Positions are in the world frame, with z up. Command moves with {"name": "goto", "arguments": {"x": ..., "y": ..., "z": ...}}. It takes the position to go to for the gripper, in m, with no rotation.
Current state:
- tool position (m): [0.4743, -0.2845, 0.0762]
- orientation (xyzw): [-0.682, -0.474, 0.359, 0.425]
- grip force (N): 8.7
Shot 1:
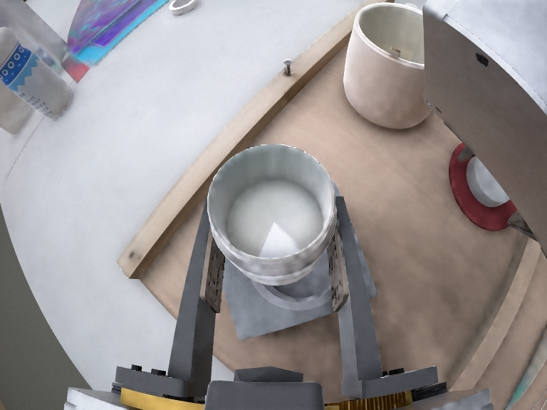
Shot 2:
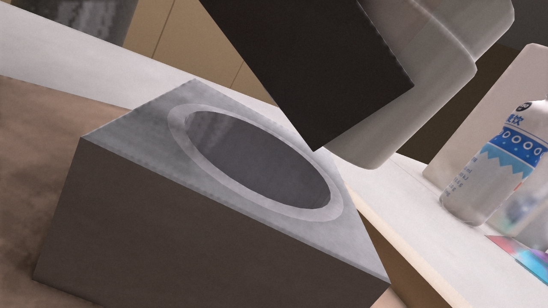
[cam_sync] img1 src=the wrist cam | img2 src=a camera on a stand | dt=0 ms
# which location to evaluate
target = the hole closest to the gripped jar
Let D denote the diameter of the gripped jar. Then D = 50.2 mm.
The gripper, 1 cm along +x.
{"name": "goto", "arguments": {"x": 0.4843, "y": -0.2845, "z": 0.0762}}
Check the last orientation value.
[-0.682, -0.474, 0.359, 0.425]
